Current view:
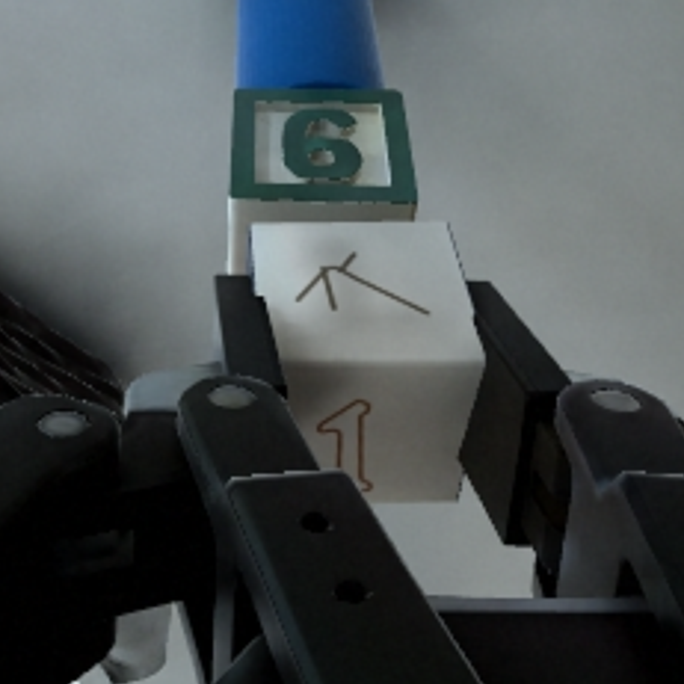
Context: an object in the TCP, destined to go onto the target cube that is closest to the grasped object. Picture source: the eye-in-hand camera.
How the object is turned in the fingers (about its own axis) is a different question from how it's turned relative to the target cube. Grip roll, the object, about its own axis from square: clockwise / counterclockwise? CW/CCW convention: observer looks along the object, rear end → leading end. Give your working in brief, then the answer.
Across its leading end, its midline runs from [244, 293] to [433, 290]
Square in the fingers, that would run from [244, 291] to [433, 293]
So it's rolled about 2° counterclockwise
Answer: counterclockwise
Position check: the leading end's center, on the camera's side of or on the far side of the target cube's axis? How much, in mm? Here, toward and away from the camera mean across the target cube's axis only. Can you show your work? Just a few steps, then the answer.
Leading end at [339, 292], target cube at [317, 269]
Gap along the axis ≈ 5.6 mm
Pushed straight on, it lands at [337, 267]
Its miss has a component of 0.8 px towards the camera
Scale that way ≈ 4.24 px/mm
Offset = 0.8 / 4.24 = 0.2 mm
Answer: 0.2 mm to the camera's side
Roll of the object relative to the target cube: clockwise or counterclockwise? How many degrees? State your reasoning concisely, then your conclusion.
Across its leading end, its midline runs from [244, 293] to [433, 290]
Matched to the target cube, that would run from [244, 294] to [433, 290]
So it's rolled about 1° clockwise
Answer: 1° clockwise
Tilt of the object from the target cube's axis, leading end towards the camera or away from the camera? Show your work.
If it were straight, the object would be seen about 47° from end-on
It's seen about 43° from end-on
Its rear end leans 47 - 43 = 4° towards the camera, so its leading end points away from the camera
Answer: away
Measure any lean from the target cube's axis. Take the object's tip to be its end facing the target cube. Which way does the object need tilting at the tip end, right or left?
Right
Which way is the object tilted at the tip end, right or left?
Left
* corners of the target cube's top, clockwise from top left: [228, 198], [420, 203], [397, 332], [225, 327]
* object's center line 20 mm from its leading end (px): [357, 383]
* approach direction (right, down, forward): [0.07, -0.67, 0.74]
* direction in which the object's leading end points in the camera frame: [0.00, -0.61, 0.80]
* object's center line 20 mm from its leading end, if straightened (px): [346, 391]
